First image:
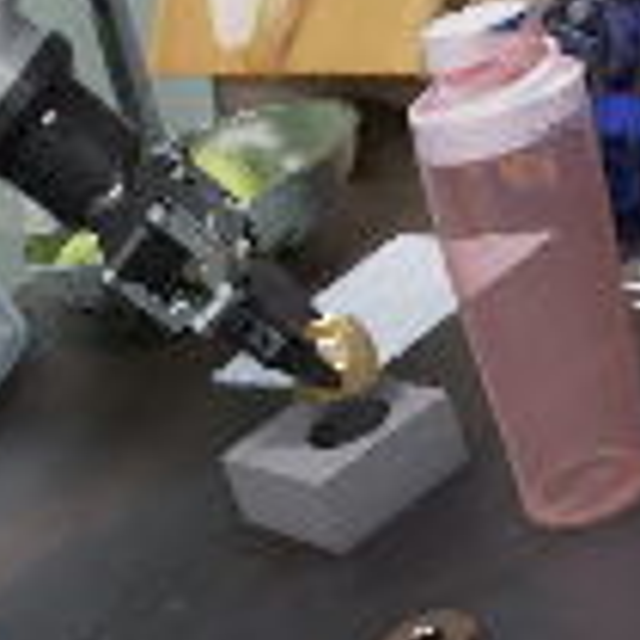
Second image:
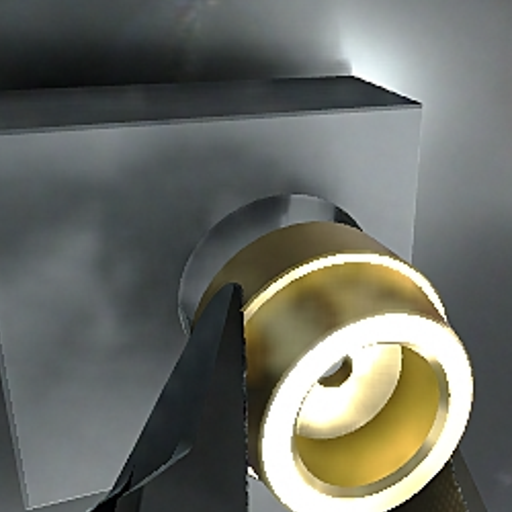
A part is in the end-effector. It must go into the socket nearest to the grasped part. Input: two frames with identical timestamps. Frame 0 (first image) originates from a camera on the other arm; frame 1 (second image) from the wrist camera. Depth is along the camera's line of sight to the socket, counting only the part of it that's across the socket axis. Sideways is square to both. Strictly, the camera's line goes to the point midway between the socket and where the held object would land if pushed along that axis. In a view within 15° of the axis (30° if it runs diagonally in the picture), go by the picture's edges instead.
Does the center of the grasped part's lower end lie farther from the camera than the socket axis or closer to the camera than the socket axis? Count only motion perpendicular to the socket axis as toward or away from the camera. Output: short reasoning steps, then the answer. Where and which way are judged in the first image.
The first image: leading end at (338, 383), socket at (348, 423)
The second image: leading end at (303, 330), socket at (281, 290)
Let g be the gap along the axis, d the offset away from the first image's camera, and s the offset to the right in the first image
s ≈ 1.4 mm
In the first image it looks 18.6 mm out along the axis: 0.92 g + 0.4 d = 18.6
In the second image it looks 8.0 mm out along the axis: 0.55 g - 0.7 d - 0.46 s = 8.0
Solving: g = 19.1 mm, d = 2.6 mm
Final answer: farther
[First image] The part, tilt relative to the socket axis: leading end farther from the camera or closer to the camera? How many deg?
0°
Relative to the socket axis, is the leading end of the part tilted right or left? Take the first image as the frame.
left
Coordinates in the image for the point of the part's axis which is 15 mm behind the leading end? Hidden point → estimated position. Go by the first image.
(331, 353)
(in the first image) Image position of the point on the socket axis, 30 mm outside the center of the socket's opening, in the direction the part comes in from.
(329, 365)
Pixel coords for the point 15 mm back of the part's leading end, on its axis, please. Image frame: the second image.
(338, 375)
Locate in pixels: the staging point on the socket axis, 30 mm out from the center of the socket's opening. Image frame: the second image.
(335, 377)
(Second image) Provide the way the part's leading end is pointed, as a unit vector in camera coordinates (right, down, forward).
[-0.37, -0.25, 0.89]
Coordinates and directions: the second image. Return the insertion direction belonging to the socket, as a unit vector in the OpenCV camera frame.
[-0.34, -0.32, 0.89]
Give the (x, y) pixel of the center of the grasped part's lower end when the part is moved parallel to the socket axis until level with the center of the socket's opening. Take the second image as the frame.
(273, 280)
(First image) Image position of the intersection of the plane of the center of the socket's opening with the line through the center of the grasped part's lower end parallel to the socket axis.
(350, 420)
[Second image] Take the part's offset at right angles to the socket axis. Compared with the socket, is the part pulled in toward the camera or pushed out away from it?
Pulled in
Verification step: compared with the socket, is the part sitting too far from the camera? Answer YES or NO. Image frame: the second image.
NO
